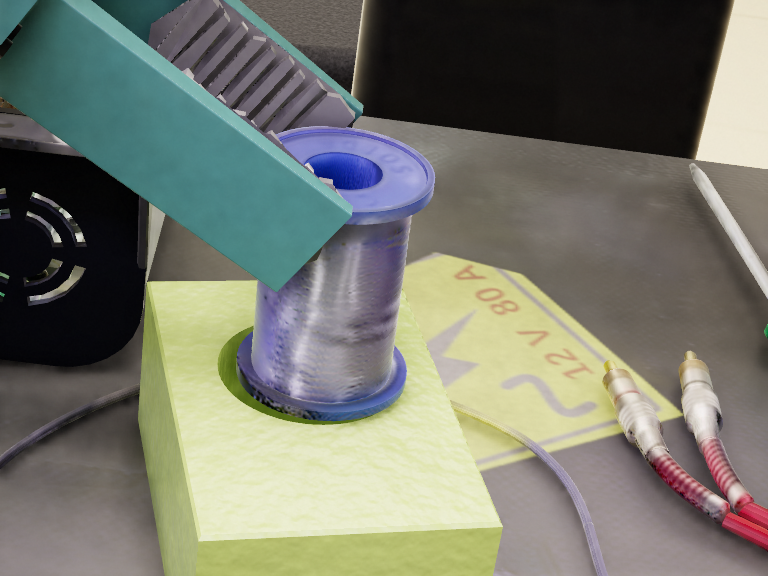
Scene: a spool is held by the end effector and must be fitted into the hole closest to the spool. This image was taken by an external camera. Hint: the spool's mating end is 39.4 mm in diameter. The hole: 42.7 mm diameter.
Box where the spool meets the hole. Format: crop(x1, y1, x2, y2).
crop(120, 50, 520, 450)
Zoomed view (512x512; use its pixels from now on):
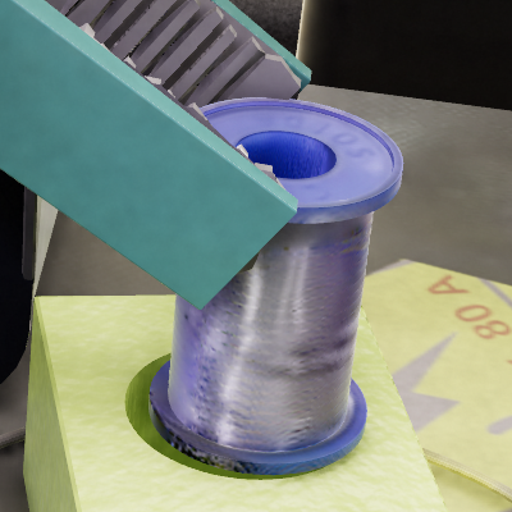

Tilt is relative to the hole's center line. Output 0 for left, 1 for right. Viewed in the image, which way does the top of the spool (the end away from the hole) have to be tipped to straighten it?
1

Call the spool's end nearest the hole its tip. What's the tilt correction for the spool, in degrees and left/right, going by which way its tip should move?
1.7° left

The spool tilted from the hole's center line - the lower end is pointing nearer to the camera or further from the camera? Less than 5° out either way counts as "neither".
neither

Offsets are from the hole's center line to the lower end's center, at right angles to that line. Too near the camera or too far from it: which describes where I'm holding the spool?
Too near the camera.

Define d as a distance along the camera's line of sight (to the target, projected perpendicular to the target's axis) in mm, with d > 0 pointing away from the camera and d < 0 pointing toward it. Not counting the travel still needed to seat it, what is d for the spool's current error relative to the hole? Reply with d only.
-1.8
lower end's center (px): [258, 411]
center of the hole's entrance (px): [242, 409]
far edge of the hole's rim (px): [251, 346]
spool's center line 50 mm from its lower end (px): [281, 165]
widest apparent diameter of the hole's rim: 235 px
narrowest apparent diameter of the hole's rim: 133 px
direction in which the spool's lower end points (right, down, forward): [-0.10, 0.85, 0.51]
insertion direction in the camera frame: [-0.12, 0.84, 0.52]
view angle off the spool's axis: 56.2°
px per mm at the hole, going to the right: 5.5
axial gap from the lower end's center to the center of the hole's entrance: 1.3 mm
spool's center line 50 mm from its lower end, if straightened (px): [289, 168]
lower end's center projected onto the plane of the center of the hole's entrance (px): [257, 416]
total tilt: 1.8°
